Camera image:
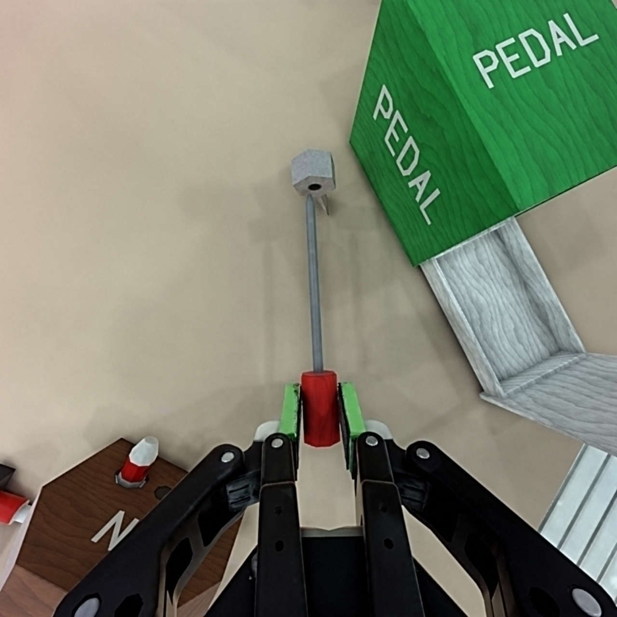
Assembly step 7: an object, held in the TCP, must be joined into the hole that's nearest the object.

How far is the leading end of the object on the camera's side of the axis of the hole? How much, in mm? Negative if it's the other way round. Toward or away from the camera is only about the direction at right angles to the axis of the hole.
-1.9

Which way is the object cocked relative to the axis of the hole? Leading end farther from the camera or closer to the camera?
farther

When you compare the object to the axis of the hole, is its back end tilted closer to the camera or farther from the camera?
closer
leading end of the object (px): (309, 194)
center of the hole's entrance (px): (314, 187)
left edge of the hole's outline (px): (308, 187)
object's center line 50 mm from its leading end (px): (313, 275)
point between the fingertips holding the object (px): (319, 400)
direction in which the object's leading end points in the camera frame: [-0.05, -1.00, 0.08]
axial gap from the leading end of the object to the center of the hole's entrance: 3.3 mm
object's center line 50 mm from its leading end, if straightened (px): (314, 276)
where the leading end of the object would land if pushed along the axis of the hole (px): (309, 189)
